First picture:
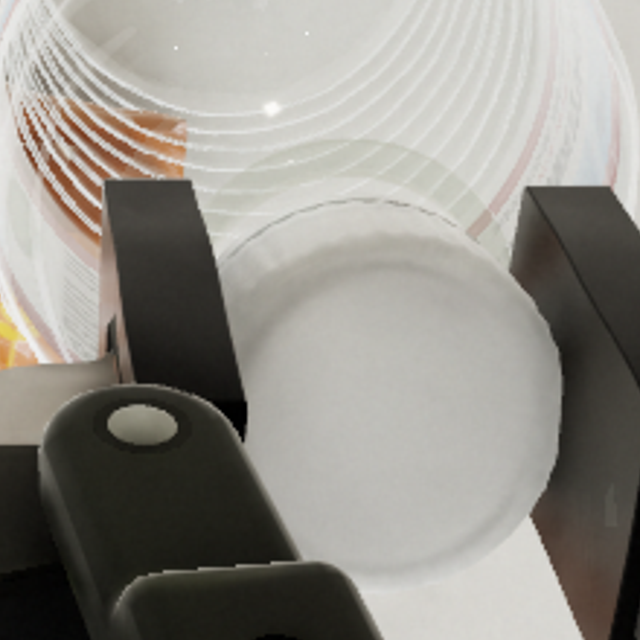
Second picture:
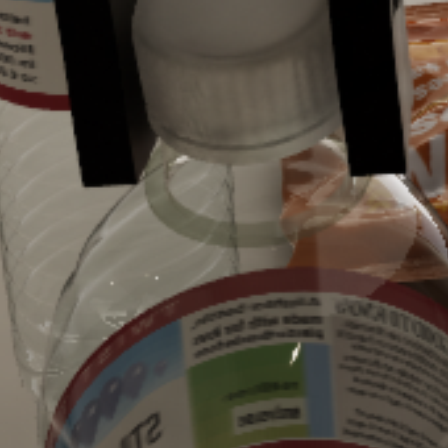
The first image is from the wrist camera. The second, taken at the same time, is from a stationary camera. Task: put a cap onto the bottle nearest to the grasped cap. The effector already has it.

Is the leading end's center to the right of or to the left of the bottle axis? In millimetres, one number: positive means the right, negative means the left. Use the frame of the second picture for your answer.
0
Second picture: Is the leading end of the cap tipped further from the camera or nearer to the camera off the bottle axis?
Further
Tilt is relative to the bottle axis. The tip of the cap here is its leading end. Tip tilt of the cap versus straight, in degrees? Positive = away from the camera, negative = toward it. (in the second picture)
+8°
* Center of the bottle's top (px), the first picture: (341, 316)
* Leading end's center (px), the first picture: (350, 371)
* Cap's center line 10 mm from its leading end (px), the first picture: (372, 406)
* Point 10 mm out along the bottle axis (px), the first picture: (353, 363)
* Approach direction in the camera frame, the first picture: [-0.01, -0.48, 0.88]
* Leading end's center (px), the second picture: (254, 86)
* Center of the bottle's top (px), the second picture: (257, 164)
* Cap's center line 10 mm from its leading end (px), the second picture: (243, 24)
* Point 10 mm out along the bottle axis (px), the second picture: (252, 97)
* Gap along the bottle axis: 12 mm
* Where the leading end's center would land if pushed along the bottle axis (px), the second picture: (260, 164)
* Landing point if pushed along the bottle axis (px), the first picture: (336, 316)
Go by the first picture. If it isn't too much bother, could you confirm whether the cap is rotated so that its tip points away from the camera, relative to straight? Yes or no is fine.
Yes
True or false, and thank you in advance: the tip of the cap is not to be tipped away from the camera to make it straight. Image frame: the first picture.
True
